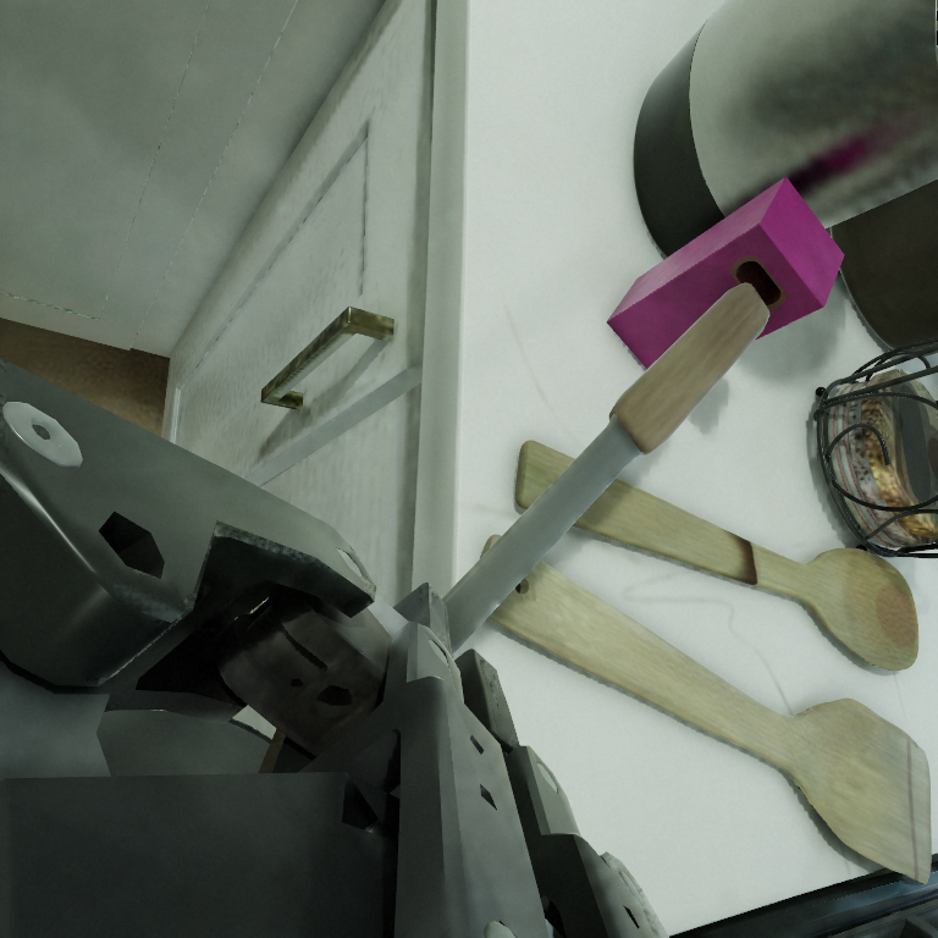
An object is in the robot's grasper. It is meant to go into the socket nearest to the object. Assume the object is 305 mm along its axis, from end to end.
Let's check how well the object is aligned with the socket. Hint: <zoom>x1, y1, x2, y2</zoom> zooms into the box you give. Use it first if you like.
<zoom>620, 230, 830, 440</zoom>
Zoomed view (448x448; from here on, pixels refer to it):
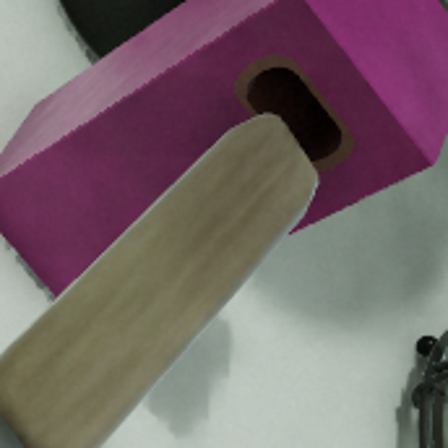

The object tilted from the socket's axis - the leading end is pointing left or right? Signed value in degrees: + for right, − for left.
9

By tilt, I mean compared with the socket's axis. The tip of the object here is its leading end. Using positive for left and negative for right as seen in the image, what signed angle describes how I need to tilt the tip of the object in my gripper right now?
9°

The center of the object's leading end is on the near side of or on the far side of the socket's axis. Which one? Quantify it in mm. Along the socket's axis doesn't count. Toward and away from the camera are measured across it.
Near side, 2.7 mm

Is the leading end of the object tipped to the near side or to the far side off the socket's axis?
Far side

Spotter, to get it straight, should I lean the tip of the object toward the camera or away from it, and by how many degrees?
Toward the camera, 4°

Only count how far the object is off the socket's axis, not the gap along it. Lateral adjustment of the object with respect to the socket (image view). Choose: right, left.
Left

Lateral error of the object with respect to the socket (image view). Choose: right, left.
Right

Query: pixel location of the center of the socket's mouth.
[293, 115]

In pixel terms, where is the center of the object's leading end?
[285, 151]

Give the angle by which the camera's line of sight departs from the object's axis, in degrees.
31°

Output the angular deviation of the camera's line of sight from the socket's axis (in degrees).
32°

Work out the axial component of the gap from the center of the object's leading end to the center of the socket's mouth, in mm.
15.6 mm

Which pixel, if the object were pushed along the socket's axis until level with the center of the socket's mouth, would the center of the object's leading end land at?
[308, 106]

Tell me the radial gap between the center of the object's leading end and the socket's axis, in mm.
3.1 mm
